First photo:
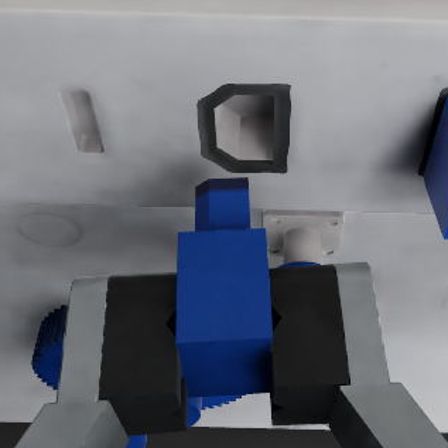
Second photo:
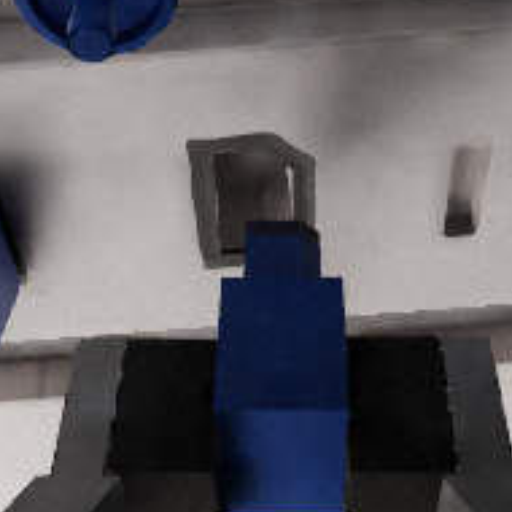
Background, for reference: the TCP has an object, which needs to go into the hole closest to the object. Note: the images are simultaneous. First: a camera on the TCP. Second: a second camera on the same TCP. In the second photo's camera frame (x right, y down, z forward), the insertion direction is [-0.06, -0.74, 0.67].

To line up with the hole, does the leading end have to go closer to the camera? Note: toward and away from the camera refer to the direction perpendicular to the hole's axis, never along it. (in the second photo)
no
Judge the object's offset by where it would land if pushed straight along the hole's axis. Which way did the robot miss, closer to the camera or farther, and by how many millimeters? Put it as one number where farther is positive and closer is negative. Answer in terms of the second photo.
-2.8 mm
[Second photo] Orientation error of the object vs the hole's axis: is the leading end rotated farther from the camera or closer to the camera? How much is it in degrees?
1° farther
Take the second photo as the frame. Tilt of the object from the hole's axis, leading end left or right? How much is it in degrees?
5° right
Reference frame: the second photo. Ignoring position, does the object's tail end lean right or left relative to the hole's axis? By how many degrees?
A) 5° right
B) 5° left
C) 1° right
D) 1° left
B
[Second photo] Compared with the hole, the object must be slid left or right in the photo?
Left
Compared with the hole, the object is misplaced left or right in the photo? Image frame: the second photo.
Right
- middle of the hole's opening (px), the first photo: (244, 131)
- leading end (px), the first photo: (223, 207)
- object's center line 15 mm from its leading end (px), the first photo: (225, 295)
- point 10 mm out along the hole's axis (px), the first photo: (241, 179)
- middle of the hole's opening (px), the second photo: (254, 205)
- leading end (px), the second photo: (284, 269)
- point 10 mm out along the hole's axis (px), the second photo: (259, 265)
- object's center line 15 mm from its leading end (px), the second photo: (283, 376)
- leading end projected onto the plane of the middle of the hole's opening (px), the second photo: (275, 187)
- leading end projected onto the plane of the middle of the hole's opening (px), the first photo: (228, 141)
